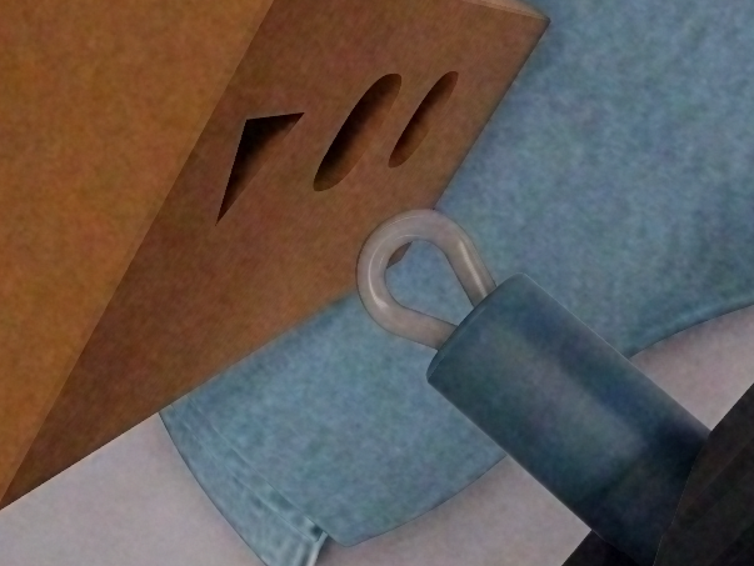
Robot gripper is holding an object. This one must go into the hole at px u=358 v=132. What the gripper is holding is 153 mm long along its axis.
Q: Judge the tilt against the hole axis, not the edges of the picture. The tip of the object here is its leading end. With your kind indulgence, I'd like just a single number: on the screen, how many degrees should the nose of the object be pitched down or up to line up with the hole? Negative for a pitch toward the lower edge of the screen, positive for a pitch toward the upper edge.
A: -6°
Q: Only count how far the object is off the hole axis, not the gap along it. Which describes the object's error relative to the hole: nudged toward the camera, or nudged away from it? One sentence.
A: It's nudged toward the camera.
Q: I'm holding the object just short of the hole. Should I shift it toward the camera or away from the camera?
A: I should shift it away from the camera.
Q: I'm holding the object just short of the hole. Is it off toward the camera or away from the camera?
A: It's off toward the camera.
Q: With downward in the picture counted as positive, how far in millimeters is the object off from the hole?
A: +8 mm
